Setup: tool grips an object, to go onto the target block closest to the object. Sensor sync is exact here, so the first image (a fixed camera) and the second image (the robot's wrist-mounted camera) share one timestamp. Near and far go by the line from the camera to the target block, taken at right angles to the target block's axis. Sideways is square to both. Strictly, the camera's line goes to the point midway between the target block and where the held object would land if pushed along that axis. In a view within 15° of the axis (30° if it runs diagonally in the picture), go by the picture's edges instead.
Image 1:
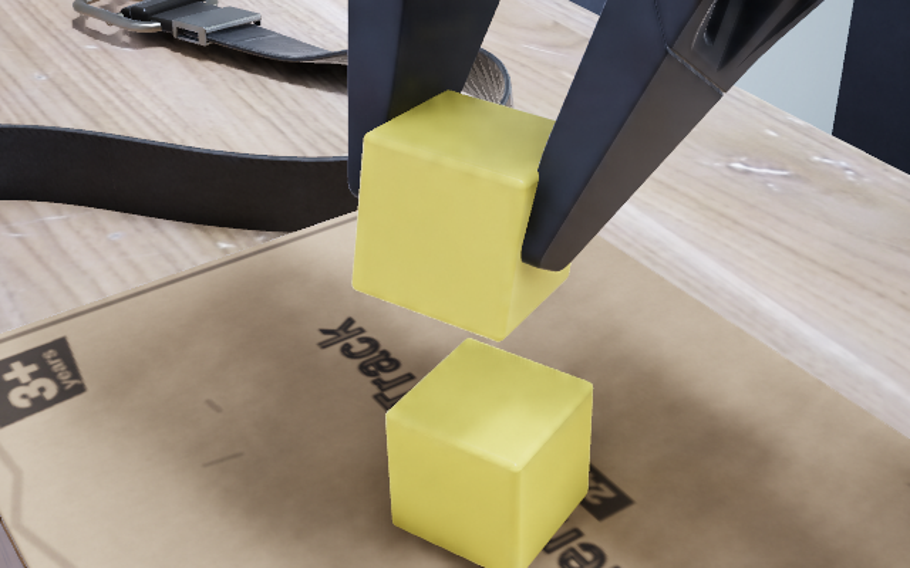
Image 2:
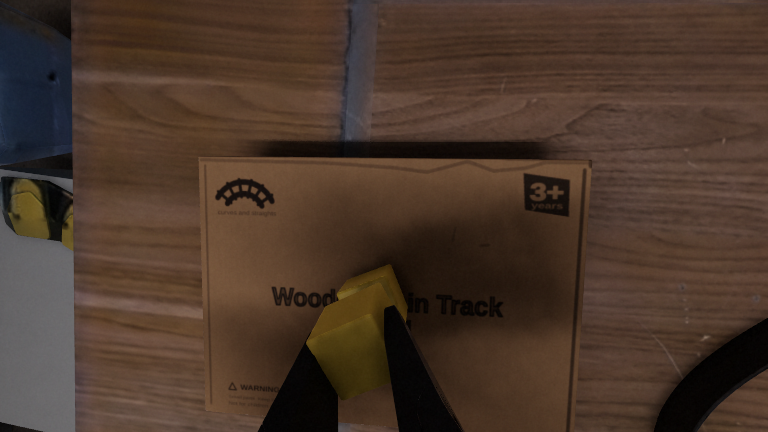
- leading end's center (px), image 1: (462, 284)
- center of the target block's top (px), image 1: (490, 396)
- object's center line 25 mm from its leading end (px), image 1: (482, 133)
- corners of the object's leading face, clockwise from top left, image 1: (348, 290), (429, 231), (570, 279), (500, 346)
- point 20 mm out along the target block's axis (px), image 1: (489, 296)
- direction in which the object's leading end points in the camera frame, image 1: [-0.11, 0.87, 0.47]
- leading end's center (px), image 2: (367, 320)
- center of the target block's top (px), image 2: (370, 309)
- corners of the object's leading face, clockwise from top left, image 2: (324, 306), (380, 280), (410, 334), (355, 357)
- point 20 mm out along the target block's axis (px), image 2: (363, 326)
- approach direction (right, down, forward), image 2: [0.10, -0.08, 0.99]
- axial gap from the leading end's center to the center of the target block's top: 23 mm
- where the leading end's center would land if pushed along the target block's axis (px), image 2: (374, 301)
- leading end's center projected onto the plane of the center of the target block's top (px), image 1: (465, 400)
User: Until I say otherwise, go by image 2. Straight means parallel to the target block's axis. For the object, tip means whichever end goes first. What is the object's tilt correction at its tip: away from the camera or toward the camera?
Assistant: The tip needs 9° away from the camera.
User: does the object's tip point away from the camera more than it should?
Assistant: no
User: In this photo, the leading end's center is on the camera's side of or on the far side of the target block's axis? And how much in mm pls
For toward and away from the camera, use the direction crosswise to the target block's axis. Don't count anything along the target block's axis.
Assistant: camera's side, 4 mm
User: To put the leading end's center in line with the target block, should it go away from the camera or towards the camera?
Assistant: away
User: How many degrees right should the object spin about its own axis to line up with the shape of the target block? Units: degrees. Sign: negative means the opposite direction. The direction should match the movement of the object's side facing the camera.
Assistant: 5
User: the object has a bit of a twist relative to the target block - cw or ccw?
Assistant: ccw
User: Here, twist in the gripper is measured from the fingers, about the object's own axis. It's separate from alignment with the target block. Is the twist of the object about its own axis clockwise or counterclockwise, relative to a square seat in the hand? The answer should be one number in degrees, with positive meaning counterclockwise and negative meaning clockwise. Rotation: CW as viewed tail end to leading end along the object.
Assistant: 6
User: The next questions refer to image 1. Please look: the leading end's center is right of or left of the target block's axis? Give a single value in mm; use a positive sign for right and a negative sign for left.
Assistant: -4
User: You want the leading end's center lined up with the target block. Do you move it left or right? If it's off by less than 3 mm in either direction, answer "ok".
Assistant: right
